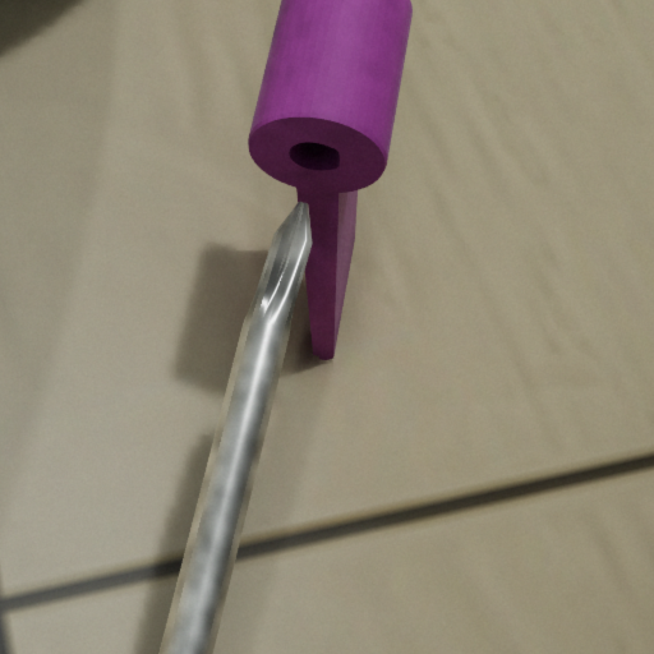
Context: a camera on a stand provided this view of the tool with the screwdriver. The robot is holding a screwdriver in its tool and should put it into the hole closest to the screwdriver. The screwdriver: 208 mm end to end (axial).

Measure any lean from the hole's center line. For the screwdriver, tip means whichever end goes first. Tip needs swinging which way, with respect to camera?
Away from the camera.
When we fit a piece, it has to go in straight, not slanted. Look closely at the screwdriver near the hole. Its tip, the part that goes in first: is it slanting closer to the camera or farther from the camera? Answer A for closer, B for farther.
A
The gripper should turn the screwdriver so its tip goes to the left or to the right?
So the tip goes to the left.
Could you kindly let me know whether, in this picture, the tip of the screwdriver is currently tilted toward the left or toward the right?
The tip is tilted toward the right.
